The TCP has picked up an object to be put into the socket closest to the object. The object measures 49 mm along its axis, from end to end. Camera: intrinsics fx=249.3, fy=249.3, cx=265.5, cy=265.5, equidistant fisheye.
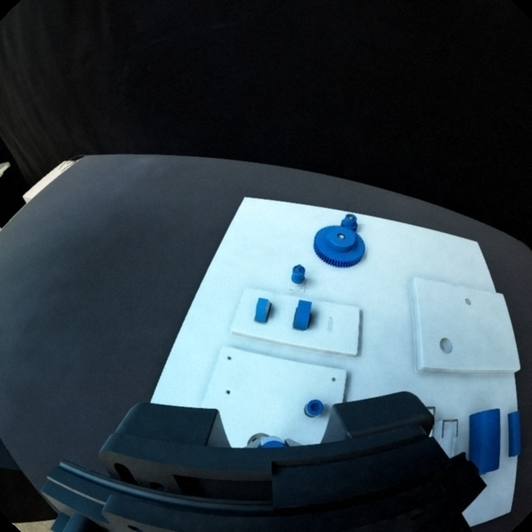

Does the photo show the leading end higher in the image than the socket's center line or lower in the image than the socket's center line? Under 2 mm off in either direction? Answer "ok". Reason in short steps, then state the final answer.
Leading end at (272, 446), socket at (261, 446)
Gap along the axis ≈ 15.7 mm
Pushed straight in, it lands at (272, 445)
Its miss has a component of 1.2 px up in the image
Scale that way ≈ 1.21 px/mm
Offset = 1.2 / 1.21 = 1.0 mm
=> ok
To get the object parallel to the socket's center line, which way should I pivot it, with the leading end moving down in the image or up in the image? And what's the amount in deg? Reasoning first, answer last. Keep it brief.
Leading end at (272, 446)
10 mm back along its center line: (272, 447)
If it were straight, that would be at (272, 446)
The difference has a component of 0.9 px down in the image
At about 1.38 px/mm, that's 0.9 / 1.38 = 0.7 mm
Its back end leans asin(0.7 / 10) = 4° that way, so its leading end points up in the image
=> 4° down
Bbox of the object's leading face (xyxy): [261, 435, 284, 456]
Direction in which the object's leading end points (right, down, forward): [0.02, 0.58, 0.81]
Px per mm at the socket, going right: 1.3
